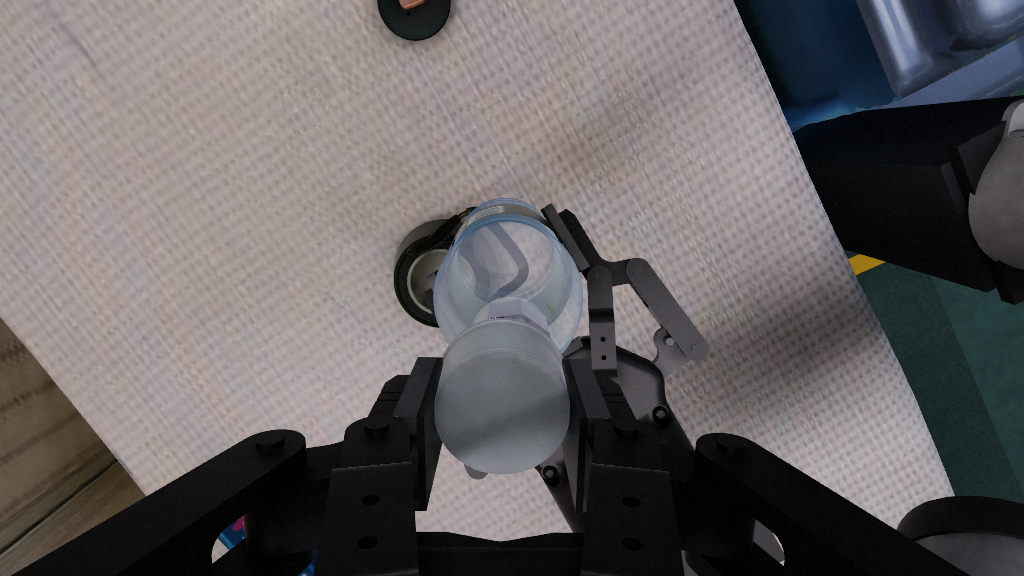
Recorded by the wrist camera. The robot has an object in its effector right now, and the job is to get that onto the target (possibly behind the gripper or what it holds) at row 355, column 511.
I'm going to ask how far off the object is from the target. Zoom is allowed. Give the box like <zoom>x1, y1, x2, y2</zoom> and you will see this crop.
<zoom>390, 240, 610, 460</zoom>
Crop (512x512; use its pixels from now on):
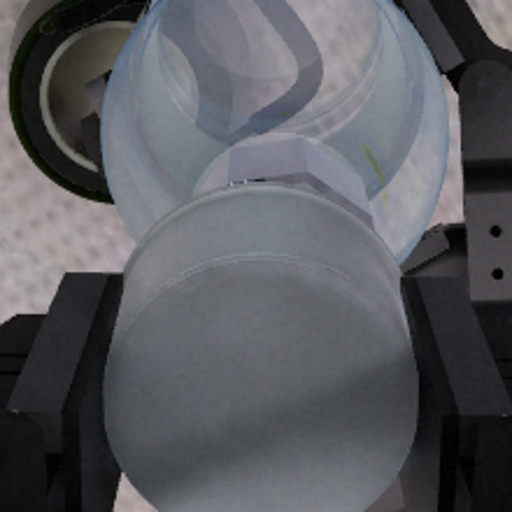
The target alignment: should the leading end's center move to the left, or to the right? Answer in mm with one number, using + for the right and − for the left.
3
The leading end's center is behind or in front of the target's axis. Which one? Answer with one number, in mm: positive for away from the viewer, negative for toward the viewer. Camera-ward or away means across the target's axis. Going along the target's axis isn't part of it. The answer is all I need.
-2
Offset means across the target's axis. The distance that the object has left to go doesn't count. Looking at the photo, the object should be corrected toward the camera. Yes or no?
No
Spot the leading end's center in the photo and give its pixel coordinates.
(262, 322)
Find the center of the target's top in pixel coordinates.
(282, 269)
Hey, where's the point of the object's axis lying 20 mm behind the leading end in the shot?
(261, 401)
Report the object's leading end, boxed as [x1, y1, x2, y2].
[113, 180, 409, 456]
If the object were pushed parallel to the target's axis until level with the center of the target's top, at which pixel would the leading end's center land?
(261, 257)
